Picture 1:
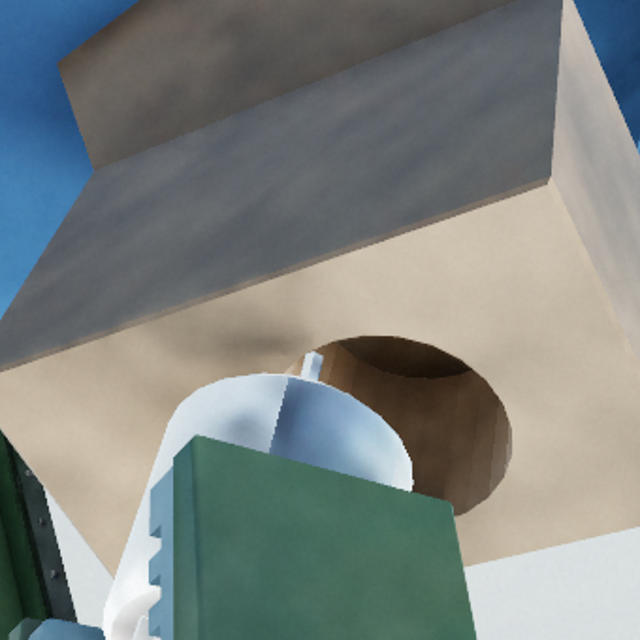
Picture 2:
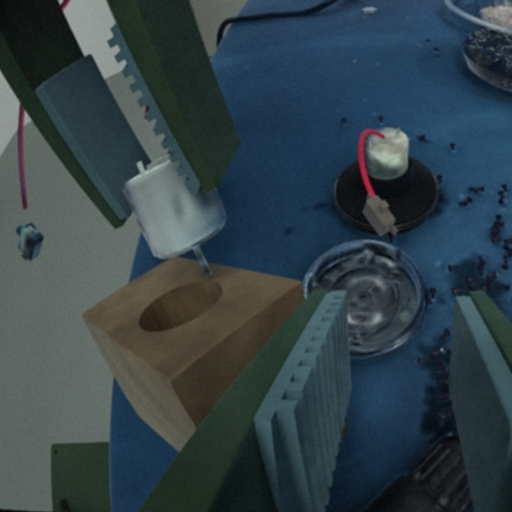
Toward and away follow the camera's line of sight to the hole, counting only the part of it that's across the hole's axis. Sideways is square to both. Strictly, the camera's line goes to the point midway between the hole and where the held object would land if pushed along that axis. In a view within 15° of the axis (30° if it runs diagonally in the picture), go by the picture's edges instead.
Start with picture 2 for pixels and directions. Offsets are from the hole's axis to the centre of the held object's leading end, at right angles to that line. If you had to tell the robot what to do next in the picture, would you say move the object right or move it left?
I'd say move it left.
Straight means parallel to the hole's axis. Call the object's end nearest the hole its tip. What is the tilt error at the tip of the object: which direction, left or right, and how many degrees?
Right, 8°
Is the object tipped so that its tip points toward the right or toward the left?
Its tip points toward the right.
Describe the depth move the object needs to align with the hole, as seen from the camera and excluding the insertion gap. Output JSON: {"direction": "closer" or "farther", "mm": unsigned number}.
{"direction": "closer", "mm": 7.4}
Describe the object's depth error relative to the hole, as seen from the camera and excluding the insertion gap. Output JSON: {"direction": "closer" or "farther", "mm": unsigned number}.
{"direction": "farther", "mm": 7.4}
